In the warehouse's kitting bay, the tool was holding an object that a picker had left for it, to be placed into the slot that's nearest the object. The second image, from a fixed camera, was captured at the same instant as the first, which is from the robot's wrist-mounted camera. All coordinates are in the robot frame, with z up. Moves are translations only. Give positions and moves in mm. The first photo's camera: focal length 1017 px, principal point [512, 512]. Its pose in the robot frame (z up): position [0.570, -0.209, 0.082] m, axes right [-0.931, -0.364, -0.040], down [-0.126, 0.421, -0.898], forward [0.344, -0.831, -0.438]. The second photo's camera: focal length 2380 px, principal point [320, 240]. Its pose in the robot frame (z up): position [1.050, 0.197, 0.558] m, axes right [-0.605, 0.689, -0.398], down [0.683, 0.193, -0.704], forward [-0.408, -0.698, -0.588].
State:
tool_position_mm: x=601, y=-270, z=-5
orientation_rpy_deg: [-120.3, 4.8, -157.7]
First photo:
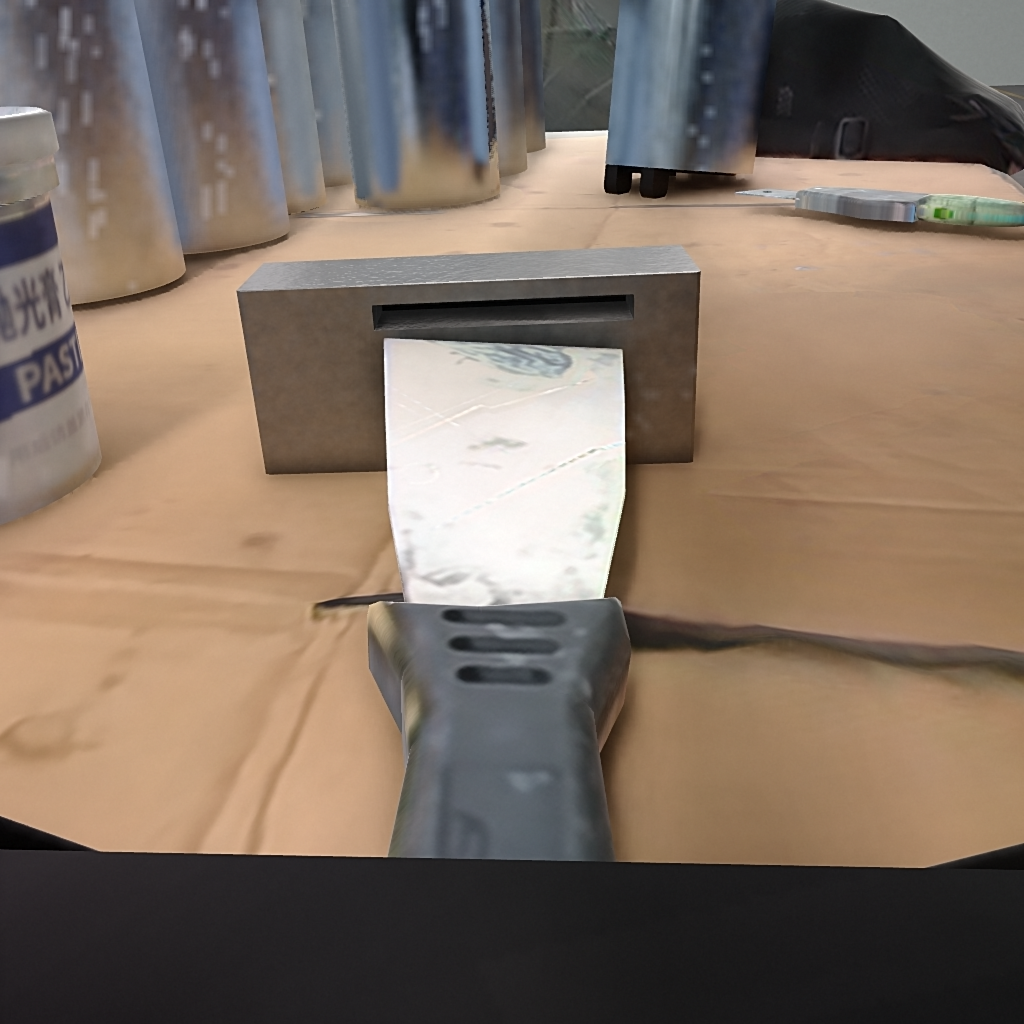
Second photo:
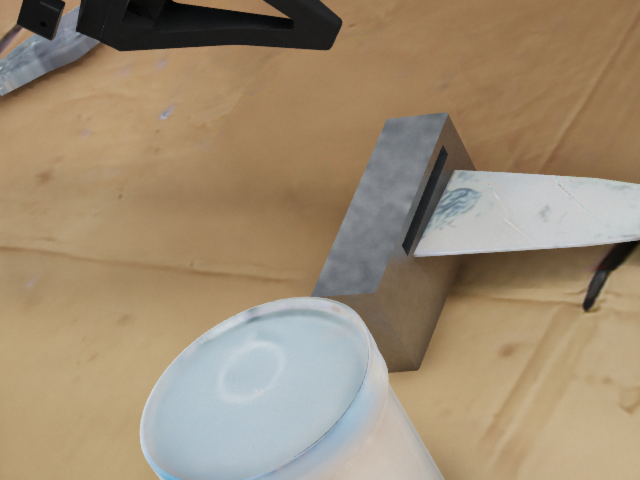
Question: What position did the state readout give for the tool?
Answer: x=601, y=-270, z=-5
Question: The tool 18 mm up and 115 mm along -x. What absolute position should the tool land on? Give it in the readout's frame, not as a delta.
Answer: x=486, y=-270, z=13
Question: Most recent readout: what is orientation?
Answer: [-120.3, 4.8, -157.7]
